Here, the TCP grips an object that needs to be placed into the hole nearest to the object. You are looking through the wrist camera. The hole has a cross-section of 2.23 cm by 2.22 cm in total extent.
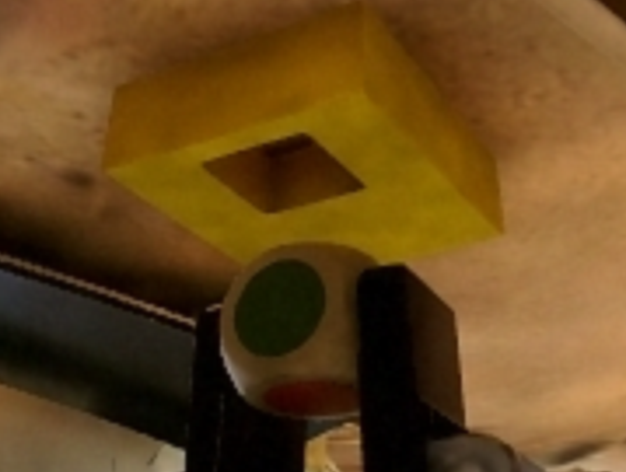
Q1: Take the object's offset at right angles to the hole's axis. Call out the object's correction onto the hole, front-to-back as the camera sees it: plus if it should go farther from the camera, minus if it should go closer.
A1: +11 mm

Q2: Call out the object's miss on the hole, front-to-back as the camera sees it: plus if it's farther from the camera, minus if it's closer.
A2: -11 mm

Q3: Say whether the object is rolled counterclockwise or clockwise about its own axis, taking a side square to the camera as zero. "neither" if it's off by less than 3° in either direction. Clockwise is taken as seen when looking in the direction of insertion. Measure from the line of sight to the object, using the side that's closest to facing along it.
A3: counterclockwise

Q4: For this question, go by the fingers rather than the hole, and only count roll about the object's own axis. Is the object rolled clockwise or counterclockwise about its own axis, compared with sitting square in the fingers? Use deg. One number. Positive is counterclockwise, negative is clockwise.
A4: -1

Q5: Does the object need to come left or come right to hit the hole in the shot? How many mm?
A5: Left, 5 mm

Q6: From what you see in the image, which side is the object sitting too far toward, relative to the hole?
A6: The right

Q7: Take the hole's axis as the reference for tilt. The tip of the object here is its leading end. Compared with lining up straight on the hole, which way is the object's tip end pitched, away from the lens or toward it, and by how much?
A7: Away from the lens, 4°

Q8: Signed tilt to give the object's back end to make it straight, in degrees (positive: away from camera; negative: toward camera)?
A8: +4°

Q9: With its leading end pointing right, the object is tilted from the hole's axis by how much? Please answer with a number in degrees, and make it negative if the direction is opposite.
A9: 0
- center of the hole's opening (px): (284, 176)
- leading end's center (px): (315, 271)
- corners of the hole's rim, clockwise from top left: (195, 163), (305, 131), (369, 188), (265, 215)
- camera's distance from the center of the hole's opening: 16.1 cm
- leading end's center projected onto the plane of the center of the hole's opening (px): (316, 146)
